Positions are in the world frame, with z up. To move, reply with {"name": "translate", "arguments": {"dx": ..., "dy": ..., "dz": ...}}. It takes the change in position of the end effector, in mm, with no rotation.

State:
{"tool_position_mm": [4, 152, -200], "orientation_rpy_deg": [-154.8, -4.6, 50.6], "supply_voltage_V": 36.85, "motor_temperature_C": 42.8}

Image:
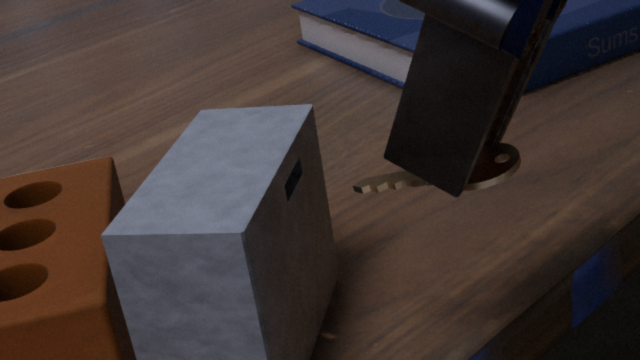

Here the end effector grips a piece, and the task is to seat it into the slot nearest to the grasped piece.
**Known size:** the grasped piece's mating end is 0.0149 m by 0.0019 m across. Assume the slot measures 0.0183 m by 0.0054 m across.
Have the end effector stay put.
{"name": "translate", "arguments": {"dx": 0, "dy": 0, "dz": 0}}
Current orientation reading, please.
[-154.8, -4.6, 50.6]
